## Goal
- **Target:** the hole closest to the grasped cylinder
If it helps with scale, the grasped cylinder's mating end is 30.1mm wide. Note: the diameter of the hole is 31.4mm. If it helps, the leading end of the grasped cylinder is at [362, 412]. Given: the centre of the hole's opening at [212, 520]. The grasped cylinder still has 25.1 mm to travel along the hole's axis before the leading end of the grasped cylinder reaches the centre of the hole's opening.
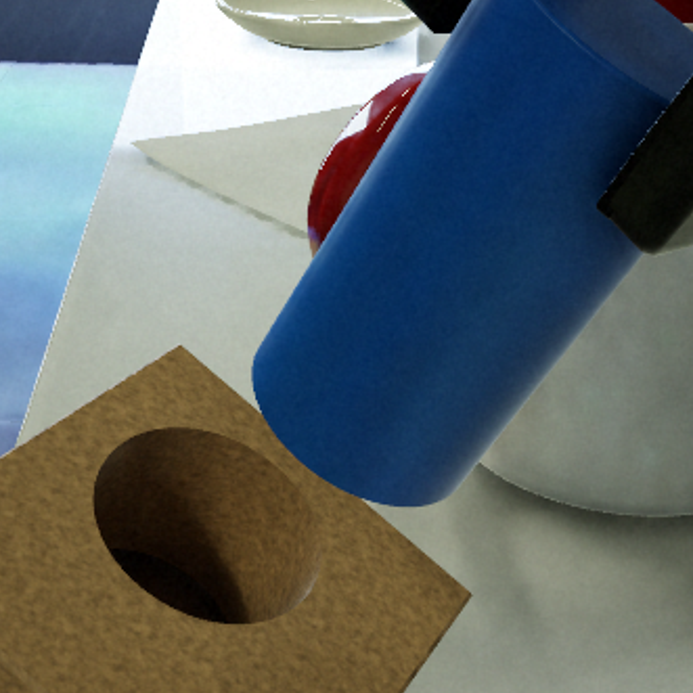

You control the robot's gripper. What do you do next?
Shift the grasped cylinder 7.8 mm left and 4.3 mm towards the camera. Then slide it straight in.
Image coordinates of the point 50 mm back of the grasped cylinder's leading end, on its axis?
[590, 94]
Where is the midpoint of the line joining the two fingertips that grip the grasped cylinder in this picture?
[557, 117]
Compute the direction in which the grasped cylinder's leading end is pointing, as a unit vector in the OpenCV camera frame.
[-0.52, 0.70, 0.49]
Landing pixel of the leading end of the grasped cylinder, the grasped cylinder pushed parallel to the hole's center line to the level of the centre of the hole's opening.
[275, 533]
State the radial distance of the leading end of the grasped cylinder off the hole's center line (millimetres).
8.9 mm
